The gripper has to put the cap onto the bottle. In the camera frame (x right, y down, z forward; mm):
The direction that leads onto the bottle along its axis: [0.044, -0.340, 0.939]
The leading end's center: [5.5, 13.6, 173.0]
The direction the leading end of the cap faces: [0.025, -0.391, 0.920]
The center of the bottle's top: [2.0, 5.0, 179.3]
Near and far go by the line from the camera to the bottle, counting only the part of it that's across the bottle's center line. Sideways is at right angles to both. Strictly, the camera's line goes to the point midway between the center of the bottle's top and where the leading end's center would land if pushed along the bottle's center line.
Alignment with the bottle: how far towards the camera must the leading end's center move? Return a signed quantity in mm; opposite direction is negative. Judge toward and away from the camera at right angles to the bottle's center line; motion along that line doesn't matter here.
5.7
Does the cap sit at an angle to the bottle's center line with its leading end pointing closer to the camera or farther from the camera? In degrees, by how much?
closer, 3°
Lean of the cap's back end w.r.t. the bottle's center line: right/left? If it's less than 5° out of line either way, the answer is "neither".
neither
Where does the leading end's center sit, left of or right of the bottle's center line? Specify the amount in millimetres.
right, 4.2 mm
